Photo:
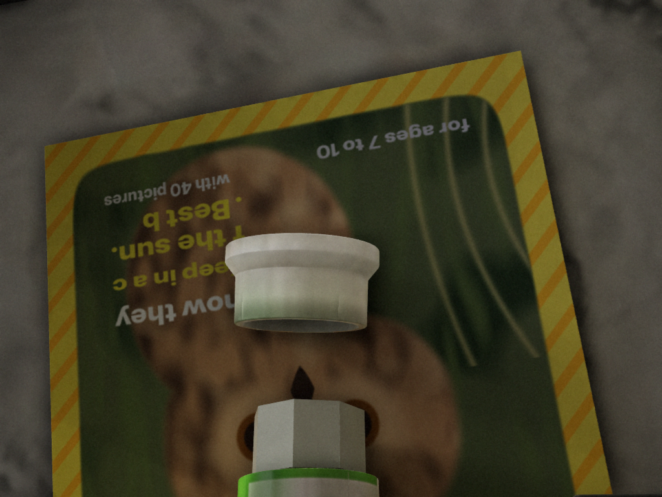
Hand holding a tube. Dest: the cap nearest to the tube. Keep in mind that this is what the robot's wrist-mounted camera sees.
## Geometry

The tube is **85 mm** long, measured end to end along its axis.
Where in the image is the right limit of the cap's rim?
(359, 327)
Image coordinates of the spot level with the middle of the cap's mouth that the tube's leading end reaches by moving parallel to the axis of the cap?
(310, 326)
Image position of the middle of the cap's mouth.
(300, 326)
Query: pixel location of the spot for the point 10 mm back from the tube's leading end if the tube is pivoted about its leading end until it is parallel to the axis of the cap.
(307, 462)
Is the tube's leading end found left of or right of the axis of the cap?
right
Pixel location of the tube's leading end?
(308, 413)
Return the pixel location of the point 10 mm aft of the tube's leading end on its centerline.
(308, 461)
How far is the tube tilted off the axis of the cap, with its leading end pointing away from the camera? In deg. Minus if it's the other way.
15
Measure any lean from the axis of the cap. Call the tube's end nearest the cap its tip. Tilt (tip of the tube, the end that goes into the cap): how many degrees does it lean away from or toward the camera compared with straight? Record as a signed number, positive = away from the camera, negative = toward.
15°
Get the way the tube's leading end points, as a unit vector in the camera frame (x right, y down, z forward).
[-0.01, -0.90, 0.45]
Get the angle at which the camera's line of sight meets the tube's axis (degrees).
76°
